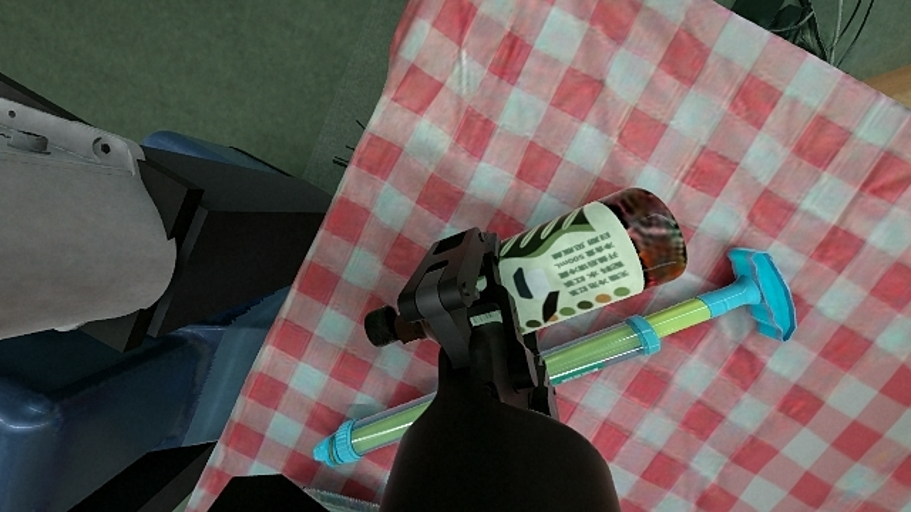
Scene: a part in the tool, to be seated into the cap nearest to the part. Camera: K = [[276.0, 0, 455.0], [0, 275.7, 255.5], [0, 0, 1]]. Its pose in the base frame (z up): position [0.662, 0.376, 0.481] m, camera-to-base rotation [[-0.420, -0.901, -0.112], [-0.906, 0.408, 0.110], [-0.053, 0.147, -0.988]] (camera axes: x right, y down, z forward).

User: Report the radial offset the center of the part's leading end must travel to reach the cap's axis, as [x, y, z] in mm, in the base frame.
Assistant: [8.5, 0.0, 0.4]
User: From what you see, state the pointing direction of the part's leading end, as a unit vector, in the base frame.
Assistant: [0.01, 1.00, -0.07]
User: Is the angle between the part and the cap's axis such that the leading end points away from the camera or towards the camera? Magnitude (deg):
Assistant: 4° away
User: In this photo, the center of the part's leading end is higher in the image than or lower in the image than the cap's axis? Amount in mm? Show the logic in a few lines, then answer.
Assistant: Leading end at (402, 329), cap at (393, 321)
Gap along the axis ≈ 3.2 mm
Pushed straight in, it lands at (398, 331)
Its miss has a component of 10.7 px down in the image
Scale that way ≈ 1.32 px/mm
Offset = 10.7 / 1.32 = 8.1 mm
So: 8.1 mm lower
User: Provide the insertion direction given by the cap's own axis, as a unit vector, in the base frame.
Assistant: [0.00, 1.00, 0.00]
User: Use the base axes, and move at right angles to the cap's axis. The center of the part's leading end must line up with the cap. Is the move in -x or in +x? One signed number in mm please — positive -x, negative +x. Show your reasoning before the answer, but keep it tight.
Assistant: Move down in the image ≈ -8.1 mm, along [-0.97, 0.00, 0.26]
Move away from the camera ≈ -2.6 mm, along [-0.26, 0.00, -0.97]
x: -8.1 × -0.97 + -2.6 × -0.26 = 8.5 mm
So: -8.5
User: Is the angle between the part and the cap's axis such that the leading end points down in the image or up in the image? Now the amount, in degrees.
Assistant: 1° up
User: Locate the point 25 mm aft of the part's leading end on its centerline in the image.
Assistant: (431, 318)
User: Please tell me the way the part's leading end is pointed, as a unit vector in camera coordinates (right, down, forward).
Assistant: [-0.90, 0.39, 0.18]
